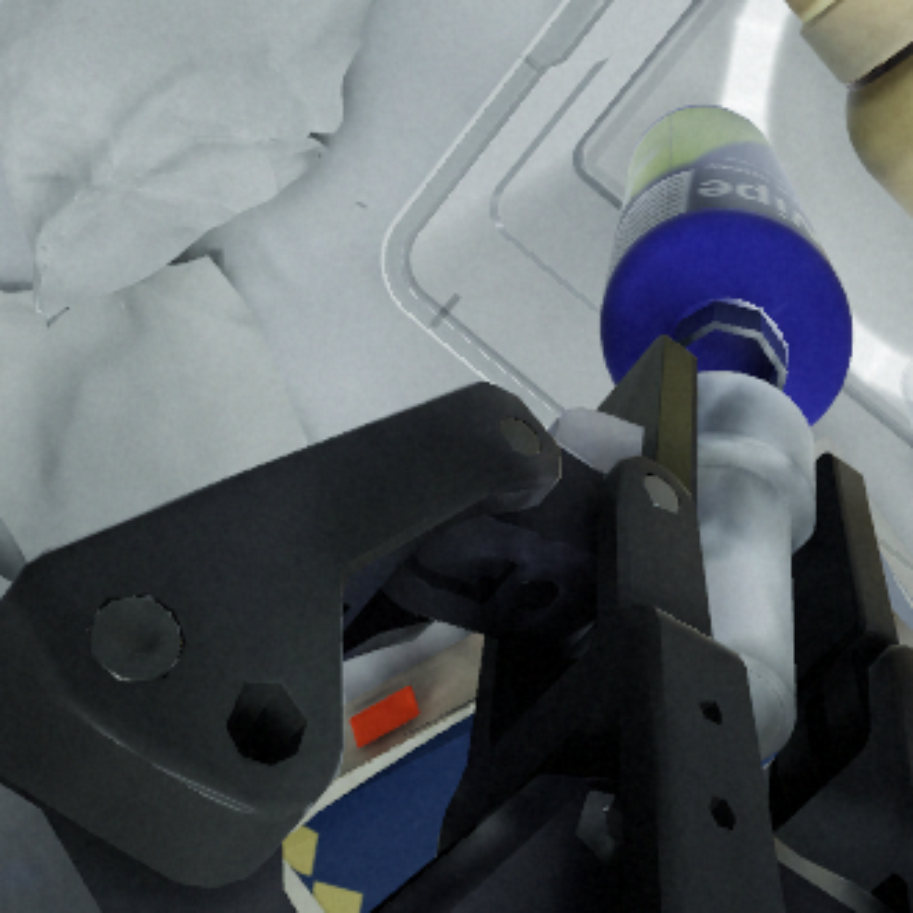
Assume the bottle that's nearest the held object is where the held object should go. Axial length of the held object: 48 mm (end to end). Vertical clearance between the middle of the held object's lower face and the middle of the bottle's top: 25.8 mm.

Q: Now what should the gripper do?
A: Tilt the held object's back end 12 degrees toward the camera, pivoting on its leading end. Then guide it straight on.
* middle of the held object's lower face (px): [724, 444]
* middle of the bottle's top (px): [724, 380]
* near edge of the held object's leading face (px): [728, 369]
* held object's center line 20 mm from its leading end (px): [716, 535]
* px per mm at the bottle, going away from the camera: 5.2
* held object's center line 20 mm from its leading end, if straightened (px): [720, 510]
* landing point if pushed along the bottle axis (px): [727, 380]
